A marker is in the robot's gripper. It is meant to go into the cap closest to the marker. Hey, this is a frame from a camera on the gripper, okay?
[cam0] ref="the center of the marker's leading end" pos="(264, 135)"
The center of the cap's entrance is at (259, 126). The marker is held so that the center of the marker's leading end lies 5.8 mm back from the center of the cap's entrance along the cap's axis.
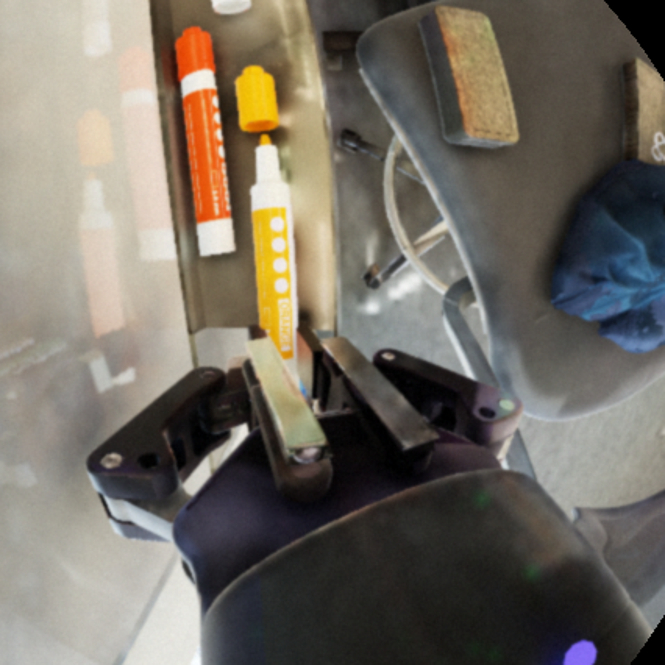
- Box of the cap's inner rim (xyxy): [244, 121, 274, 130]
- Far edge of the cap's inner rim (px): (260, 130)
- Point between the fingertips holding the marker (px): (277, 341)
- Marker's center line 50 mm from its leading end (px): (276, 242)
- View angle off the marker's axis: 69°
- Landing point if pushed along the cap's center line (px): (263, 123)
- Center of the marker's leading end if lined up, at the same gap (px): (261, 137)
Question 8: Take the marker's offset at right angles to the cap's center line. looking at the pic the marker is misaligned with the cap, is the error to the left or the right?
to the right
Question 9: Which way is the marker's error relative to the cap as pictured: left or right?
Right
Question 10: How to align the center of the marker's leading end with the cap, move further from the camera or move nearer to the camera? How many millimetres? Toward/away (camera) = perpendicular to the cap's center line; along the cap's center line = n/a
Unclear from this view: probably between 1.0 mm further and 12.0 mm further. A closer look or another angle would help.
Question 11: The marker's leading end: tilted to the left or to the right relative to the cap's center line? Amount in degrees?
0°
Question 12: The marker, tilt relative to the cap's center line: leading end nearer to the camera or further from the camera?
Further
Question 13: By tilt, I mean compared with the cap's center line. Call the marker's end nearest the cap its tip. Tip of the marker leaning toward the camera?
No
